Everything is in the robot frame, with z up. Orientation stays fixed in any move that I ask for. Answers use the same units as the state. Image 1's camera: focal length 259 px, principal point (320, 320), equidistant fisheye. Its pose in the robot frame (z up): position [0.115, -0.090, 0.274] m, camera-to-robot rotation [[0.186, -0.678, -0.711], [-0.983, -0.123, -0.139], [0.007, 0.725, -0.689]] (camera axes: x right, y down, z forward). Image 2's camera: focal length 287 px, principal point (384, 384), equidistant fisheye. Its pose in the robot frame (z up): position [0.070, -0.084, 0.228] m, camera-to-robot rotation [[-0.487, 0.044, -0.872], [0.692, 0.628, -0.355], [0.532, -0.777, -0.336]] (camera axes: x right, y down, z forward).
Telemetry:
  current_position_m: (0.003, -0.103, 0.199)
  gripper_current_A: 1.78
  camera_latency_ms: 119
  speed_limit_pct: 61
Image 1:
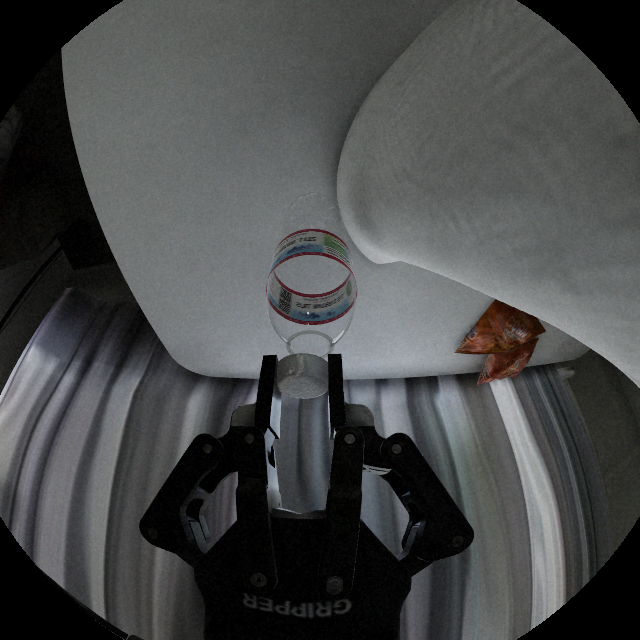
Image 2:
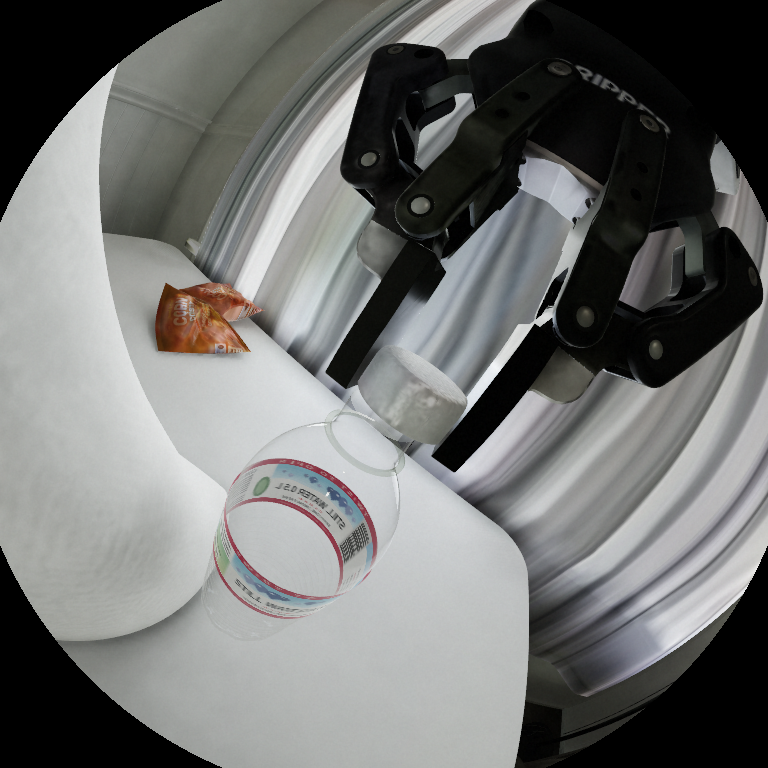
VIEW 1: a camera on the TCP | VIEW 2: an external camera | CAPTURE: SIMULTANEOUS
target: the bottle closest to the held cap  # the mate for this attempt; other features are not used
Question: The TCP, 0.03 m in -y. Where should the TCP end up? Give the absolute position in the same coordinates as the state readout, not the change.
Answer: (0.003, -0.133, 0.199)
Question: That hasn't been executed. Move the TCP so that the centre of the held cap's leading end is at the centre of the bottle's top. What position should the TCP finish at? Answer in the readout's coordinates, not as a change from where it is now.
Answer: (0.001, -0.107, 0.193)
